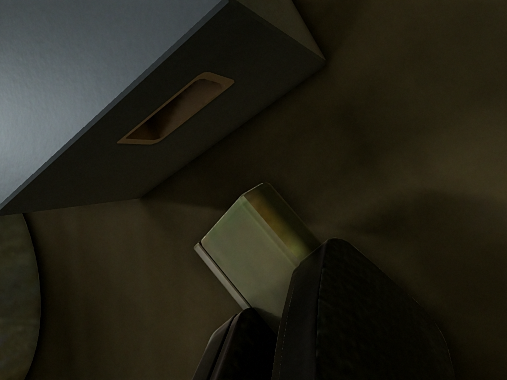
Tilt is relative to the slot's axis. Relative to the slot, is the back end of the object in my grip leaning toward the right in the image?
Yes

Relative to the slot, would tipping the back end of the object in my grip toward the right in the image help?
No

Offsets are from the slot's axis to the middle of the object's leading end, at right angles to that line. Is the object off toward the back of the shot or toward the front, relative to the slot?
Toward the back

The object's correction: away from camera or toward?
Toward the camera.

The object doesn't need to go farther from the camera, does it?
No, it doesn't.
